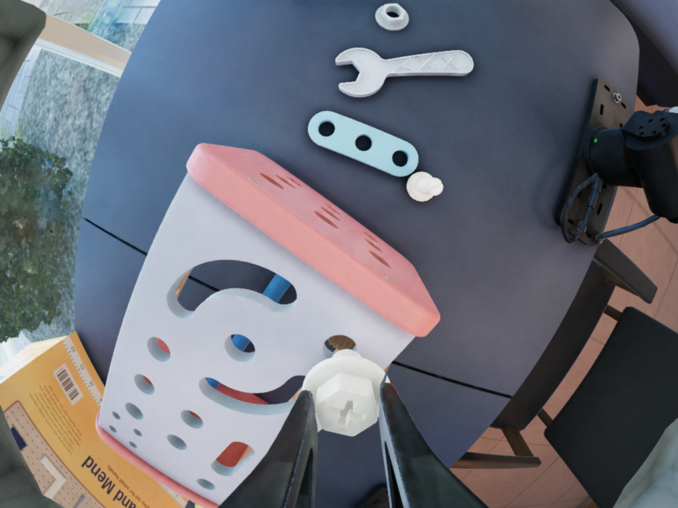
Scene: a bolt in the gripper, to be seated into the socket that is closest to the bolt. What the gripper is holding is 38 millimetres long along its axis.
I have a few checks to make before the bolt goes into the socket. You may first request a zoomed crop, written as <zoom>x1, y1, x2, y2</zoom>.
<zoom>290, 300, 430, 440</zoom>
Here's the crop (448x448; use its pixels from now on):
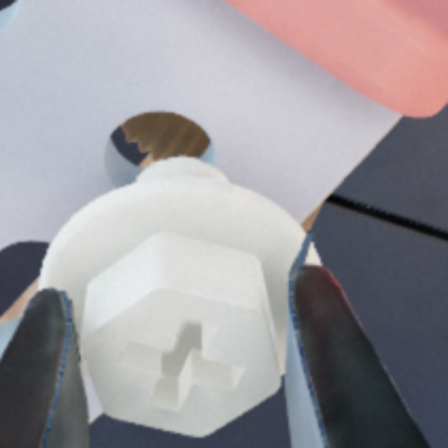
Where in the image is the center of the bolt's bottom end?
(179, 193)
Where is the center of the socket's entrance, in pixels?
(159, 159)
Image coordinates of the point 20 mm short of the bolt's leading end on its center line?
(178, 273)
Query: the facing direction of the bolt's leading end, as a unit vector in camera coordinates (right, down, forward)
[0.02, -0.17, 0.99]
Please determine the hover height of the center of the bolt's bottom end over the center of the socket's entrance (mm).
1.6
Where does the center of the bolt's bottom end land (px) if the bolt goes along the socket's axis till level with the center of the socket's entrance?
(179, 187)
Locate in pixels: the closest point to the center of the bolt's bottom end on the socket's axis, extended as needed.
(159, 165)
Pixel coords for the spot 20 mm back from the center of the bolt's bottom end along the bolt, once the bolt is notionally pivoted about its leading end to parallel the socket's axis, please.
(176, 281)
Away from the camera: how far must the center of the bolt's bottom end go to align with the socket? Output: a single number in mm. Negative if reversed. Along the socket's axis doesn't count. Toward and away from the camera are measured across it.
-4.4
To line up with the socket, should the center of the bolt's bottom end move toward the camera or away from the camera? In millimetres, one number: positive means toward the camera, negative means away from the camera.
+4.4
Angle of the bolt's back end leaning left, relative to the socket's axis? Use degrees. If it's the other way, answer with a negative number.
-1
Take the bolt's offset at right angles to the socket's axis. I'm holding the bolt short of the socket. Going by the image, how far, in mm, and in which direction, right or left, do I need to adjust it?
2.9 mm, left
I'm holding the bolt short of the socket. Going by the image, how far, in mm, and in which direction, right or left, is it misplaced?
2.9 mm, right
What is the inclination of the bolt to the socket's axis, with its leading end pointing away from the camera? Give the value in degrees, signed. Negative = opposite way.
+3
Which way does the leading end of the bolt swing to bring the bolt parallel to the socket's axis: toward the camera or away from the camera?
Toward
